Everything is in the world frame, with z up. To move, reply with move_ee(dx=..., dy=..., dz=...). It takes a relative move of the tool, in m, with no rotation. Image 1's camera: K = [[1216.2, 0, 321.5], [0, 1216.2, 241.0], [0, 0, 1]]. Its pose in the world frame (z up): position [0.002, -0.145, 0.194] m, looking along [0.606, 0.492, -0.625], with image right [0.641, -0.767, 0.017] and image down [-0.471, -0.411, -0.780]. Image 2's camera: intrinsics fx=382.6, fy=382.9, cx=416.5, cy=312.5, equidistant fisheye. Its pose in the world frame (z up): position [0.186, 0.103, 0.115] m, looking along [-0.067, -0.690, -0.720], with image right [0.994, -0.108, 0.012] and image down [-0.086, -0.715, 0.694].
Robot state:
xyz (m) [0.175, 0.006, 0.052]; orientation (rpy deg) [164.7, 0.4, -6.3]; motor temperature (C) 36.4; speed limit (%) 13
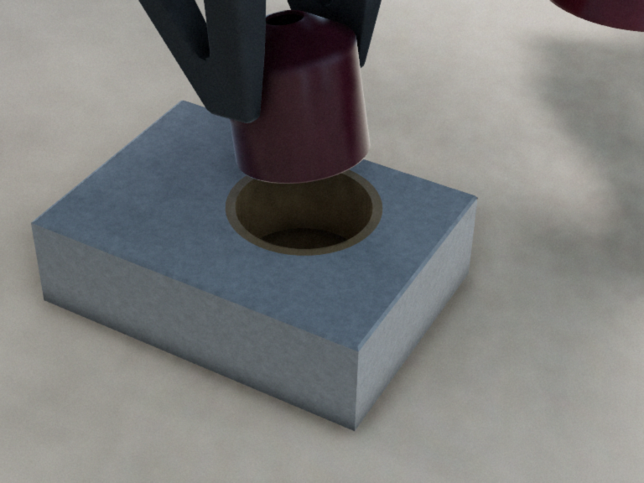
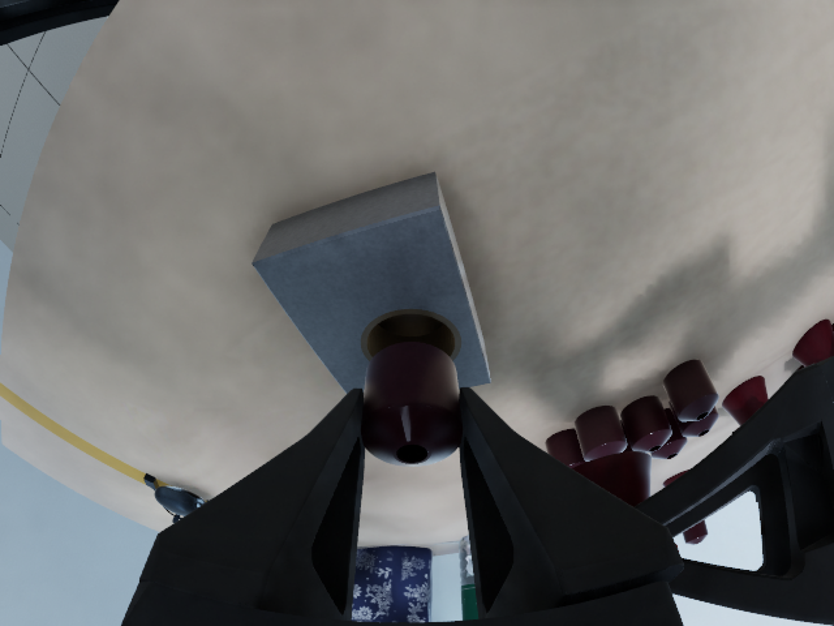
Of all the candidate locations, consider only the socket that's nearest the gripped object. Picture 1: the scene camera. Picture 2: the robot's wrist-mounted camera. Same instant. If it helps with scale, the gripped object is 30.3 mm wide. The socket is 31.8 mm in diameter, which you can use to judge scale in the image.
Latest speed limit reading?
13%
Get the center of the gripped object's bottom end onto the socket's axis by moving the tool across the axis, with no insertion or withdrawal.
move_ee(dx=0.000, dy=-0.001, dz=0.000)
